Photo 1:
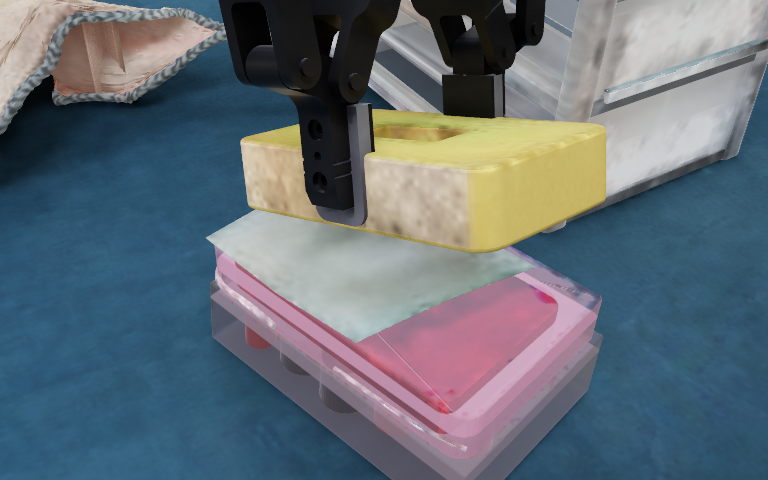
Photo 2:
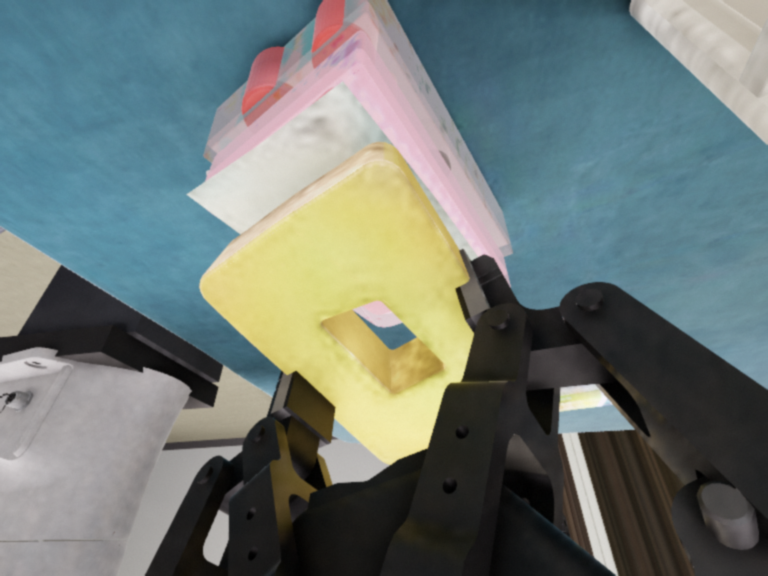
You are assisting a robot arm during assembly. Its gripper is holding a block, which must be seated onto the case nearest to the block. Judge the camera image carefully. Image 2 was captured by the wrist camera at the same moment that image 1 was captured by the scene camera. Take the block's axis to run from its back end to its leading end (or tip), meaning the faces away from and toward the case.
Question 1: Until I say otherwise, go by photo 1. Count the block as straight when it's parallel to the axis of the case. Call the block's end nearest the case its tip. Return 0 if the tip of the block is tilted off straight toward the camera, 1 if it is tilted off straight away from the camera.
0
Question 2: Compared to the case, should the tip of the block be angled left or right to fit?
Left.
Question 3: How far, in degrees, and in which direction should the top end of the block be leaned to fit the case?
7.3° to the right
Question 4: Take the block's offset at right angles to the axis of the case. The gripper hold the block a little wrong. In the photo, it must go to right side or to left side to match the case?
Left side
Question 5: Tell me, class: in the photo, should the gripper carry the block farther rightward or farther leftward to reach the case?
It should carry it farther leftward.
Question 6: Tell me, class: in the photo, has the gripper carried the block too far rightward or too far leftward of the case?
It has carried it too far rightward.
